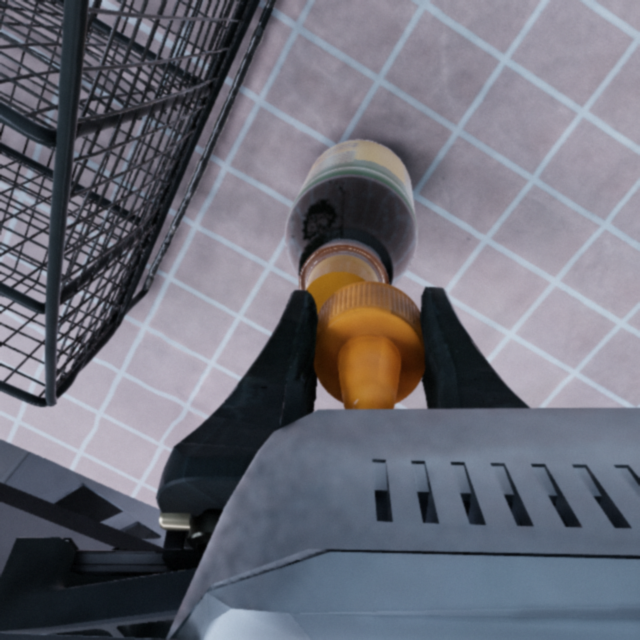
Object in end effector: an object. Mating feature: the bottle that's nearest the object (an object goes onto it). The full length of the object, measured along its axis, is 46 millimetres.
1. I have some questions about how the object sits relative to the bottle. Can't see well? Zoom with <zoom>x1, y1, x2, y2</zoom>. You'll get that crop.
<zoom>220, 140, 520, 440</zoom>
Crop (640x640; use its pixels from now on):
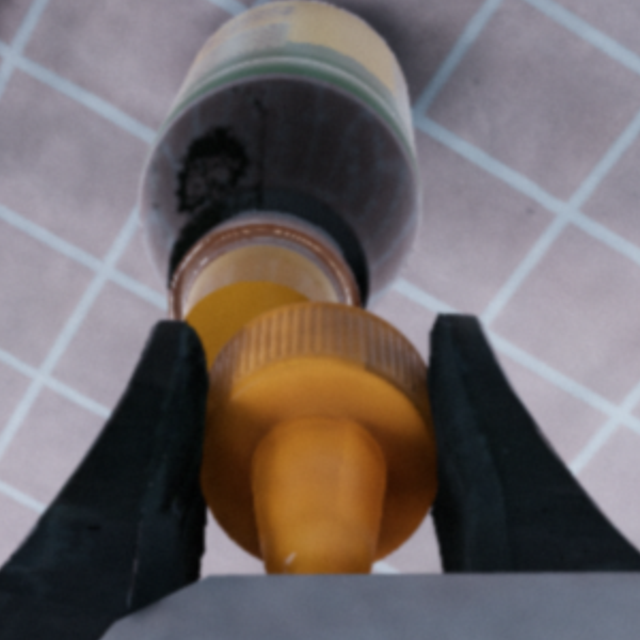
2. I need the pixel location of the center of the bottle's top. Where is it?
(256, 359)
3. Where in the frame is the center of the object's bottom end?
(318, 410)
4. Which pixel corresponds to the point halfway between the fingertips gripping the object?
(316, 368)
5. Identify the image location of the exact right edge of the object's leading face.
(434, 421)
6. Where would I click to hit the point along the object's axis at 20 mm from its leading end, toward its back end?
(317, 474)
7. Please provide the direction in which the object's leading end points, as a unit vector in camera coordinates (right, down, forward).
[0.08, -0.37, 0.92]
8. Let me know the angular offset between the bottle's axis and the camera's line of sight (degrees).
25
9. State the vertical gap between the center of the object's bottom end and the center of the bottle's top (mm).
20.3
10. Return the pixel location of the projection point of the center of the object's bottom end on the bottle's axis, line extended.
(247, 421)
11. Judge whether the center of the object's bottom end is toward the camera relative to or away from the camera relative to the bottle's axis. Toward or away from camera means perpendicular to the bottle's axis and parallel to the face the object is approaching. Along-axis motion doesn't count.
toward
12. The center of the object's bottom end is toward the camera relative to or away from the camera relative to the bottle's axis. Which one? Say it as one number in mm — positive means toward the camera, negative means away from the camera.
2.9
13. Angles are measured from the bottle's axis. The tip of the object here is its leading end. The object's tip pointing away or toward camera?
away
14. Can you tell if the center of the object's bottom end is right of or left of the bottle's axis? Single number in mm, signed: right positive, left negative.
9.6
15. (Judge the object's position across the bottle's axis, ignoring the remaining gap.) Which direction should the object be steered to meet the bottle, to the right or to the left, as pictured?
It should be steered to the left.
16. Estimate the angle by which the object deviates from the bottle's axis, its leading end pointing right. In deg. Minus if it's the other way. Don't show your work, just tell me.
-1
